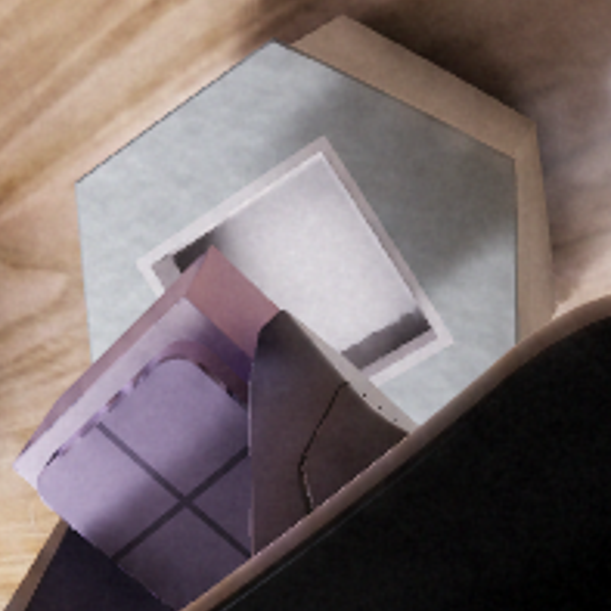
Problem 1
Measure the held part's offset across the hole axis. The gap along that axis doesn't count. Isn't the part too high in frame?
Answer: No
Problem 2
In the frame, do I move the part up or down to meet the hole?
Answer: up
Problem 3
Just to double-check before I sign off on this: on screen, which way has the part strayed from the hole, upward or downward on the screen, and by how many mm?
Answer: Downward, 9.0 mm
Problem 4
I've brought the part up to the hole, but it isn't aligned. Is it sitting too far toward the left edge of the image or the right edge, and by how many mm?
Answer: The left edge, 3.8 mm
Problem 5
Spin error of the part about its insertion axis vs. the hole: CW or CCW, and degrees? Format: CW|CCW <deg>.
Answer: CCW 11
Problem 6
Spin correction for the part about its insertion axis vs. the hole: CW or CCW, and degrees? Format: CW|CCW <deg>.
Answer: CW 11
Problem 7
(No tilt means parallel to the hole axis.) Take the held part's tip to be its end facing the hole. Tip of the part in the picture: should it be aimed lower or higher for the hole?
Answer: lower
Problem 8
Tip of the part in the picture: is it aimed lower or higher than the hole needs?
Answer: higher
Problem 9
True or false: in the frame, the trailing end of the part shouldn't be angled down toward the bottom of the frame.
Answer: True
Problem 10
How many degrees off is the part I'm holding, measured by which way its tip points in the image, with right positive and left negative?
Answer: -8°
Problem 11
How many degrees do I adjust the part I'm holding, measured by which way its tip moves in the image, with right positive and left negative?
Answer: 8°
